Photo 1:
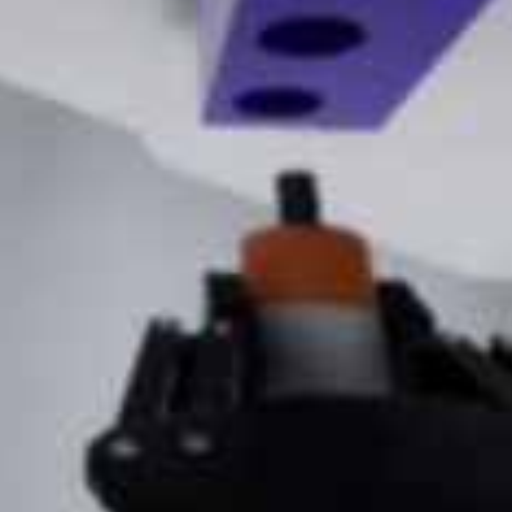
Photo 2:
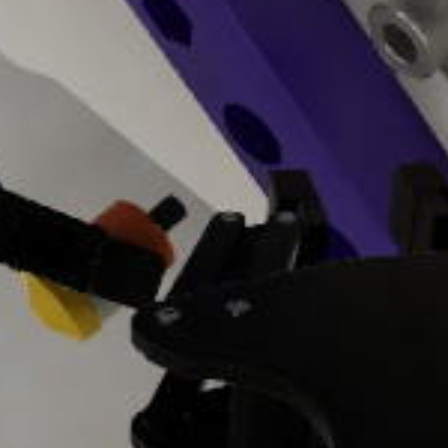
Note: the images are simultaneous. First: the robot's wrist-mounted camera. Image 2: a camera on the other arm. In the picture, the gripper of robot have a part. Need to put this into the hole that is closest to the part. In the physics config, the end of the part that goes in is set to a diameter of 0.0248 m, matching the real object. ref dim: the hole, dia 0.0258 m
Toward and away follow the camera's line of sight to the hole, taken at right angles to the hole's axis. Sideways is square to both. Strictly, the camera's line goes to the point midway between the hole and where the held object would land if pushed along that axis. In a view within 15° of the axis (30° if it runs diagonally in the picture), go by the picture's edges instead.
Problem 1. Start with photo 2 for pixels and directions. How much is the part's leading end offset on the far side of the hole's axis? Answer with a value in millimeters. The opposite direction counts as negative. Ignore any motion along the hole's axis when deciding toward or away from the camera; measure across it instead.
+7

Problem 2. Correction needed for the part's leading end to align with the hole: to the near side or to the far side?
Near side
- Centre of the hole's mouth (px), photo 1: [310, 38]
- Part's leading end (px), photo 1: [295, 174]
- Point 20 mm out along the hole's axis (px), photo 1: [320, 119]
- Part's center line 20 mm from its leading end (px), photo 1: [305, 271]
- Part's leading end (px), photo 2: [178, 204]
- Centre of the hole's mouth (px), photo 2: [251, 135]
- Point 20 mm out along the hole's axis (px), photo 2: [208, 173]
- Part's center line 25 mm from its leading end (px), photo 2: [119, 254]
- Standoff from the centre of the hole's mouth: 32 mm
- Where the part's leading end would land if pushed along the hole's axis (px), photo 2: [248, 144]
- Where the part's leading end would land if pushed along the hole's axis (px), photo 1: [281, 42]
